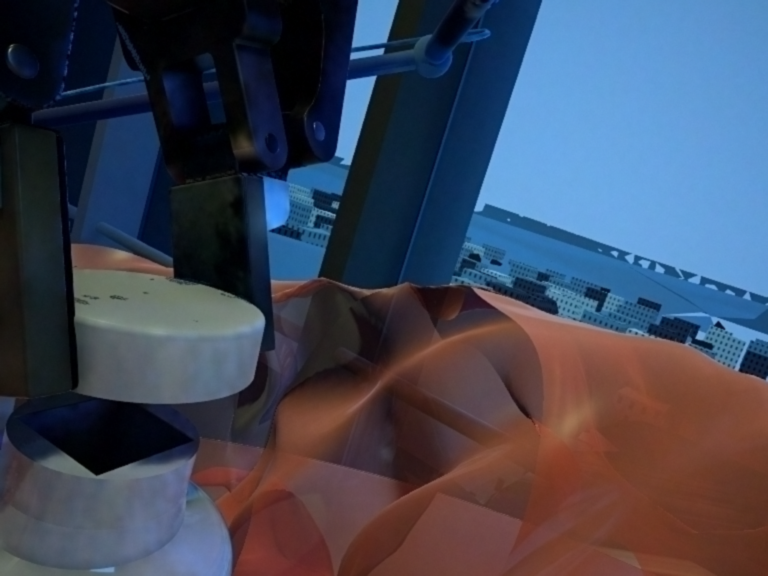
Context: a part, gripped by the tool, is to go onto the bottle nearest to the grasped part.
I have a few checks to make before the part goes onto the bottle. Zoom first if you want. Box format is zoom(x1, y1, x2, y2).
zoom(0, 120, 430, 550)
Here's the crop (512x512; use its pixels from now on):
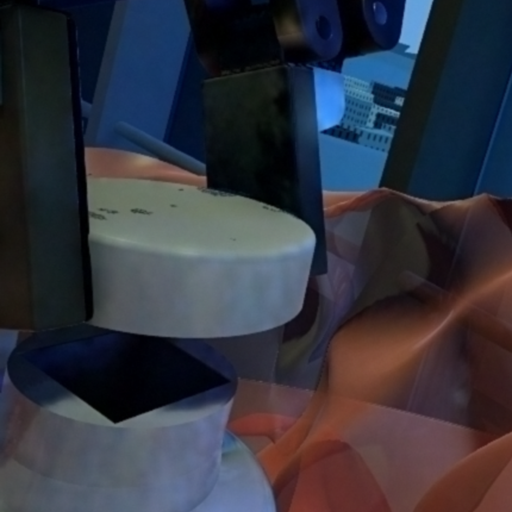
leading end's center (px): [171, 283]
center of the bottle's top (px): [131, 367]
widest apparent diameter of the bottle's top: 233 px
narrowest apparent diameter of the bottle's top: 106 px
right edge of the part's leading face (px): [302, 297]
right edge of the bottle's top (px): [239, 381]
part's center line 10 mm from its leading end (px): [182, 219]
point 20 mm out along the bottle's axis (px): [162, 242]
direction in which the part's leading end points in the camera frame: [-0.23, 0.96, 0.15]
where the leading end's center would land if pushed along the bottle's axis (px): [151, 360]
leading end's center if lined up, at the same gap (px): [151, 287]
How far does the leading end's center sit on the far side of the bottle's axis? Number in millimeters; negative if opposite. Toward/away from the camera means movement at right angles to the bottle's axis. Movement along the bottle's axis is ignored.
3.1
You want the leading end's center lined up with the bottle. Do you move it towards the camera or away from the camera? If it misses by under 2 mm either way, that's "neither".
towards
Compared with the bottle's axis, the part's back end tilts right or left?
left
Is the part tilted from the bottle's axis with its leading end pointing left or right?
right
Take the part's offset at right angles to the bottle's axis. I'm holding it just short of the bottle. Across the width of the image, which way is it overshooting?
To the right.
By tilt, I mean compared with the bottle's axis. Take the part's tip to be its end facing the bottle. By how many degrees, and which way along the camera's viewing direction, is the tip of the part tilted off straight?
2° toward the camera
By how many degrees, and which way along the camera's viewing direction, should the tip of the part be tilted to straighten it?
2° away from the camera
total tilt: 5°
